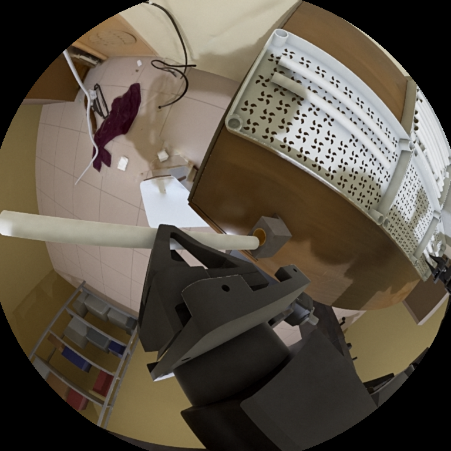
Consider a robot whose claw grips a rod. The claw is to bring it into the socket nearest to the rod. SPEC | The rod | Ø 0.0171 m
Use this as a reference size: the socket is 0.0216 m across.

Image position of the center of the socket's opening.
(259, 237)
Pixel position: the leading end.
(253, 242)
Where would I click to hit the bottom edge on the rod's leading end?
(253, 249)
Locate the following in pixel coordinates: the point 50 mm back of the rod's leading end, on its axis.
(226, 242)
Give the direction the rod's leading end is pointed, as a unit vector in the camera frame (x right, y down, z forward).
[0.73, 0.09, 0.68]
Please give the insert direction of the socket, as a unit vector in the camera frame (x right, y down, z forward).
[0.81, 0.08, 0.58]
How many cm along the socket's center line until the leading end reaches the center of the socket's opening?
0.5 cm
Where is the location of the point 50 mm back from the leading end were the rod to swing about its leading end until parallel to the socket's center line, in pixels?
(222, 242)
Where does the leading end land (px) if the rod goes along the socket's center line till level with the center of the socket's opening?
(256, 242)
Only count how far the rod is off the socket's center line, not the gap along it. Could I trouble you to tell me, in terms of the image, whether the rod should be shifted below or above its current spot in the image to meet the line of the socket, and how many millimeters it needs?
Above, 8 mm
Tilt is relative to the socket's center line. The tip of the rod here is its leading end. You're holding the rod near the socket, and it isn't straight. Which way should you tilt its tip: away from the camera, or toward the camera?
toward
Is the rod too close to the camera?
No.
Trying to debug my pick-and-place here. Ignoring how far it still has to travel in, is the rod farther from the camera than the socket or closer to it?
Farther
